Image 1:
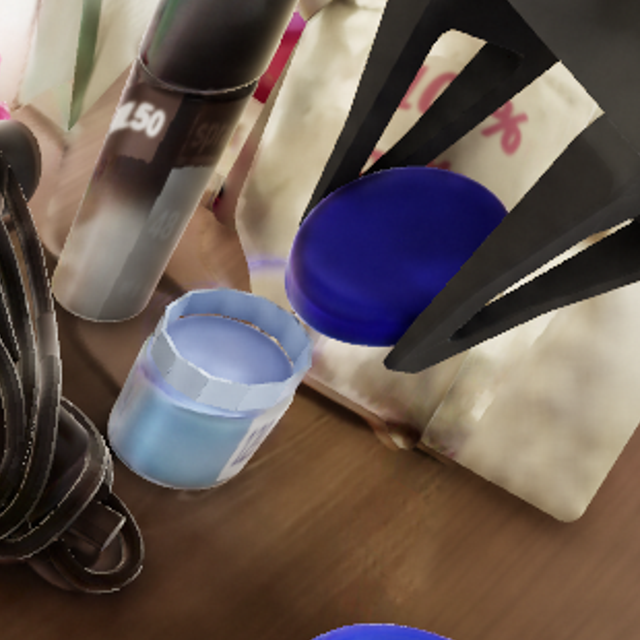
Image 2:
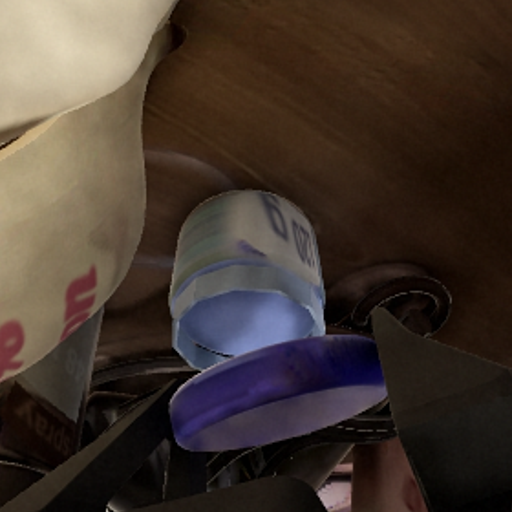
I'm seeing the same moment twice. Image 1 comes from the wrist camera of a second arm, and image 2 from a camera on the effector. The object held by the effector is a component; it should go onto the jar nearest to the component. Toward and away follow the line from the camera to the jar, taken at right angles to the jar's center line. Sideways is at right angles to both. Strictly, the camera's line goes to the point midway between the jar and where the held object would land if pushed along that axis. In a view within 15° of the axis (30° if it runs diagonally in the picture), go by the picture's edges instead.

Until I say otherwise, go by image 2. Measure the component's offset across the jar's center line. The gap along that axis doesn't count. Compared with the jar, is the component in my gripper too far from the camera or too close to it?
It's too close to the camera.

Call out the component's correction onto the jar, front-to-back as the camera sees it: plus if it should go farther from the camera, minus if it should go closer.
+29 mm

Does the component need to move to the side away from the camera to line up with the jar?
Yes

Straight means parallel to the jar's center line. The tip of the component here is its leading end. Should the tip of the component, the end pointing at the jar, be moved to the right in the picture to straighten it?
Yes

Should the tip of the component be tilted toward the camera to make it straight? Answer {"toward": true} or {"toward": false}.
{"toward": false}

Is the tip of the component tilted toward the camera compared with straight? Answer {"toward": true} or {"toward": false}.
{"toward": true}

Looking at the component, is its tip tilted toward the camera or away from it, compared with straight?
toward

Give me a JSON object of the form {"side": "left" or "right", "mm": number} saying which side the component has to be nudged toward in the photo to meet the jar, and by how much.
{"side": "left", "mm": 9}

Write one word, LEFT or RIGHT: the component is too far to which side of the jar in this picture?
RIGHT

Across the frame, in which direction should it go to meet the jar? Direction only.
left
